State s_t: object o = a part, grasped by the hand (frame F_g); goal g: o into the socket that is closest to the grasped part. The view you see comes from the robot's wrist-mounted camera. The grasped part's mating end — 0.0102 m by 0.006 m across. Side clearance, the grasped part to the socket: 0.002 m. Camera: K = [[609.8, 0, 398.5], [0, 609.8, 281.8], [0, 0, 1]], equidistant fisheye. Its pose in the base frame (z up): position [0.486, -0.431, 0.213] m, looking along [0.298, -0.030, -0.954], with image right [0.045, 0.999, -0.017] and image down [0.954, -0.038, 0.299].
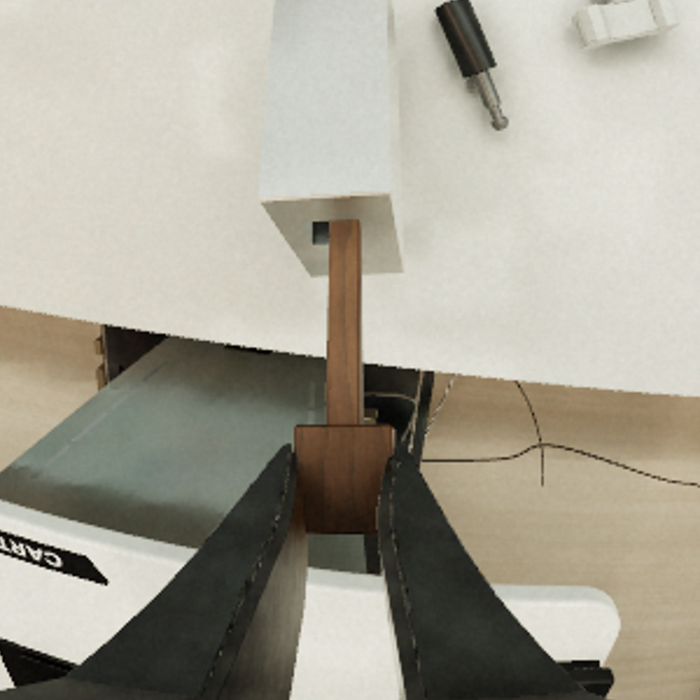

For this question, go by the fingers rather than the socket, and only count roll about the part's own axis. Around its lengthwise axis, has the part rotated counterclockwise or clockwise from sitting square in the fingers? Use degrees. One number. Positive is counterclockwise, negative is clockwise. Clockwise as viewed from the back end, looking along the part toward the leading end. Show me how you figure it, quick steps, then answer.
Across its leading end, its midline runs from (331, 224) to (360, 223)
Square in the fingers, that would run from (331, 224) to (360, 223)
So it's rolled about 0°
Answer: 0

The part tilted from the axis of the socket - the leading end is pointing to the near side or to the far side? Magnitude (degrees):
0°

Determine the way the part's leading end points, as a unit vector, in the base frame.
[-0.84, 0.01, -0.54]

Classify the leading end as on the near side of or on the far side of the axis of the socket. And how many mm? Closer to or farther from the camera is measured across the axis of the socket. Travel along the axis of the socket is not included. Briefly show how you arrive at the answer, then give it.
Leading end at (346, 223), socket at (328, 233)
Gap along the axis ≈ 0.9 mm
Pushed straight in, it lands at (346, 219)
Its miss has a component of 13.6 px to the near side
Scale that way ≈ 1.71 px/mm
Offset = 13.6 / 1.71 = 8.0 mm
Answer: near side, 8.0 mm

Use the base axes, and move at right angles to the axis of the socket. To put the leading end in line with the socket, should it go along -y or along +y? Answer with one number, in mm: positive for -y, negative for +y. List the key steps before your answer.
Move right ≈ -3.5 mm, along [0.07, 0.99, -0.11]
Move to the far side ≈ 8.0 mm, along [0.54, -0.14, -0.83]
y: -3.5 × 0.99 + 8.0 × -0.14 = -4.6 mm
Answer: 4.6

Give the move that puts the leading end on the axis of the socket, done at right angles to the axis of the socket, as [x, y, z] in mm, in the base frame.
[4.0, -4.6, -6.2]

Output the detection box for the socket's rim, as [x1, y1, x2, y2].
[299, 219, 355, 244]

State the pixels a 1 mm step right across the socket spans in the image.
4.7

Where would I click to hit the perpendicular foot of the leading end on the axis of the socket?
(328, 237)
